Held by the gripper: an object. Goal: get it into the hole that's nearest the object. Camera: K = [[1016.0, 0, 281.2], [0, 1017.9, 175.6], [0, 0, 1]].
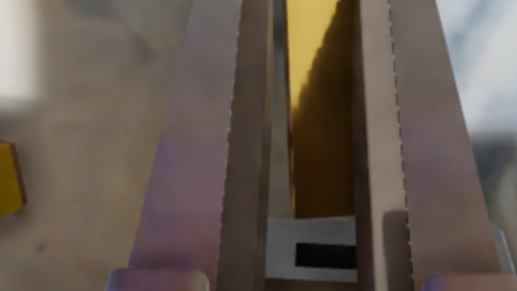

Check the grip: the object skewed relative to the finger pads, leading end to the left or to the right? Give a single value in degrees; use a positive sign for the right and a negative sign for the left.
1.4

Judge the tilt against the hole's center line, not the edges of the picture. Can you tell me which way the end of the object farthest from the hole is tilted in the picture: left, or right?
Left

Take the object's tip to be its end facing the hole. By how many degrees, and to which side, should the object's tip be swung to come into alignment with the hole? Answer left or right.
3.8 degrees, left

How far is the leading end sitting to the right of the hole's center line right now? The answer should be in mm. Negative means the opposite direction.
-2.3

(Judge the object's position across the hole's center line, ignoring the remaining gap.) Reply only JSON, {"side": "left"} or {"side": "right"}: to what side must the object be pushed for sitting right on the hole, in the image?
{"side": "right"}

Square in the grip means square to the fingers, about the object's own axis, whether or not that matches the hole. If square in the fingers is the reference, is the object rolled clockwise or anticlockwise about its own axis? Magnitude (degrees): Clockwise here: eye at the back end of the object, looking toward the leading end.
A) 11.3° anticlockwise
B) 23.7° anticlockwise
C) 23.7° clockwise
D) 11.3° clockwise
A

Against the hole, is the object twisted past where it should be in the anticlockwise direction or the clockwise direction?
anticlockwise

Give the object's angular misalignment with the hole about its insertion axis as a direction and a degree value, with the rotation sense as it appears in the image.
anticlockwise 11.5 deg

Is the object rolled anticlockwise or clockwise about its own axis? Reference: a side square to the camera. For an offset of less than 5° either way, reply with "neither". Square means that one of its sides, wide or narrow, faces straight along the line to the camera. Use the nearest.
anticlockwise

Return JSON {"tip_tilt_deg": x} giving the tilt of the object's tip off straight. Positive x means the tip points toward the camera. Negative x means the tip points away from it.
{"tip_tilt_deg": 1.6}

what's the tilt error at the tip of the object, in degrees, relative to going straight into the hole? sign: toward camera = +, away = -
+1.6°

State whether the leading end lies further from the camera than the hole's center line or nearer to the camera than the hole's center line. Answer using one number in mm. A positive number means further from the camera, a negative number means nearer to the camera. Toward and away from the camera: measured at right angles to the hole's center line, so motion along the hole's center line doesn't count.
3.1

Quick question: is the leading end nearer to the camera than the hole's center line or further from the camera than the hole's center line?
further
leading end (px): (323, 211)
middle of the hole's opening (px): (337, 256)
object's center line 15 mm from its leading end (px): (323, 100)
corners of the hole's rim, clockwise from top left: (295, 242), (378, 246), (381, 271), (295, 266)
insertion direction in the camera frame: [-0.05, 0.88, 0.48]
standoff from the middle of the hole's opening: 4.4 mm
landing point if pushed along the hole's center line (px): (321, 241)
